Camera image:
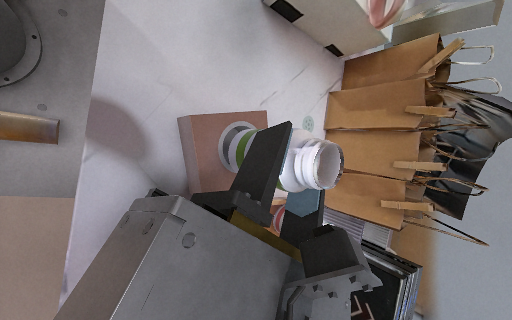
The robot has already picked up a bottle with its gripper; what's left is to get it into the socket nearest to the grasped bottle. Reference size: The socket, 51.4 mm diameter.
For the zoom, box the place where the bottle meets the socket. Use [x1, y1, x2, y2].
[170, 40, 360, 230]
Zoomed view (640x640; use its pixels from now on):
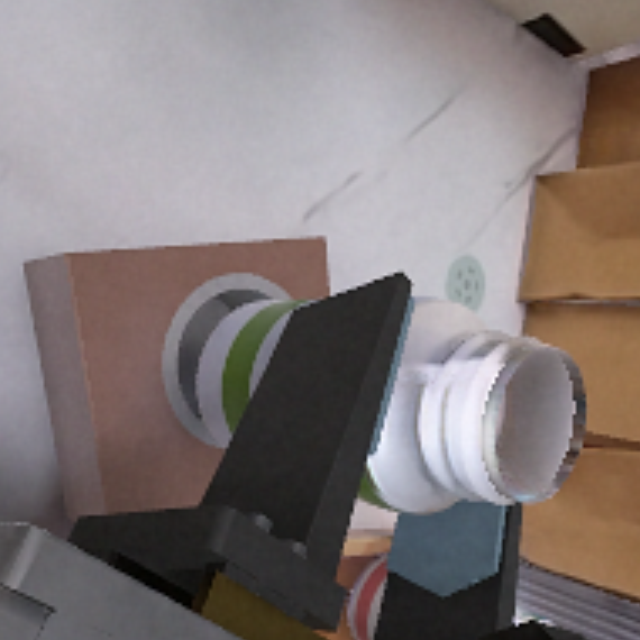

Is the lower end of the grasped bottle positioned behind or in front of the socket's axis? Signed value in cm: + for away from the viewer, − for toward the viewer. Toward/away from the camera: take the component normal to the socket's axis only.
-0.9

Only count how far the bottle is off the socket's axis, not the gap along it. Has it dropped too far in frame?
Yes

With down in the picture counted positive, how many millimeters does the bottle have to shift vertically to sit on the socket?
-5 mm
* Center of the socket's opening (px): (243, 362)
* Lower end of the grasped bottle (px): (262, 380)
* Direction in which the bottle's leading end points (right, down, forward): [-0.59, -0.12, 0.80]
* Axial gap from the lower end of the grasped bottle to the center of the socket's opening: 2.5 cm
